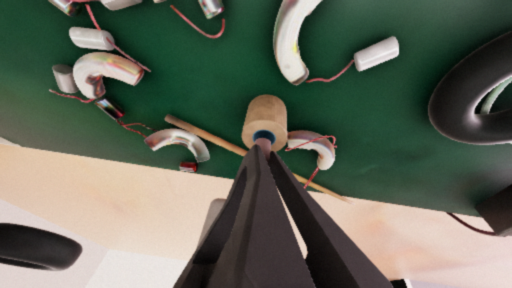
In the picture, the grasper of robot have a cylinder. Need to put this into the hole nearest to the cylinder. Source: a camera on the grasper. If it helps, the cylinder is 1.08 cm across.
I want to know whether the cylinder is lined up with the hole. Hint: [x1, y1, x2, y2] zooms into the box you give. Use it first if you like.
[210, 80, 310, 180]
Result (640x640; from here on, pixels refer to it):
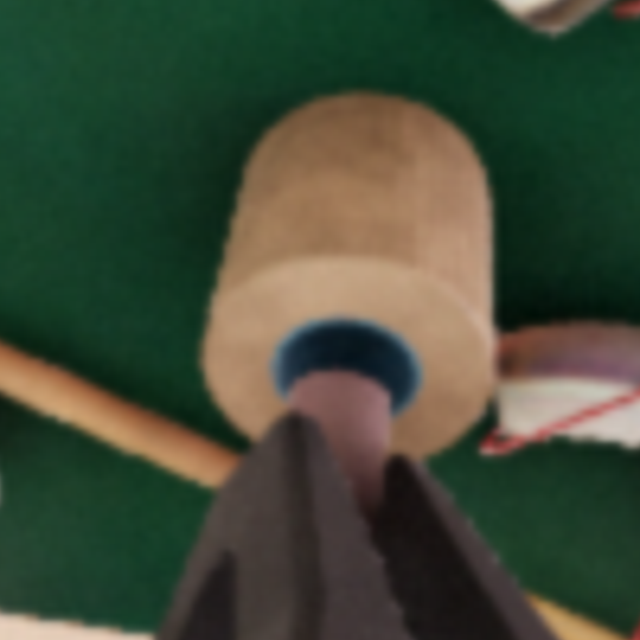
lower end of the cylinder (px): (341, 395)
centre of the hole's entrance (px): (346, 374)
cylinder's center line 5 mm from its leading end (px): (335, 434)
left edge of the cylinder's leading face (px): (291, 388)
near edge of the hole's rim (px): (351, 322)
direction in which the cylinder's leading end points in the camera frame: [0.15, -0.82, 0.55]
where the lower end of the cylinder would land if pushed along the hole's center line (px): (343, 378)
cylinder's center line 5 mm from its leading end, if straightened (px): (338, 429)

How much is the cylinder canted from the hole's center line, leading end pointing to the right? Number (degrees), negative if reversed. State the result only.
+2

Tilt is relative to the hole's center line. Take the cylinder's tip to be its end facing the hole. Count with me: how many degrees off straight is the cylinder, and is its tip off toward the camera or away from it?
11 degrees, toward the camera.

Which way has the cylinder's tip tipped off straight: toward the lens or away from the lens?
Toward the lens, by 11°.
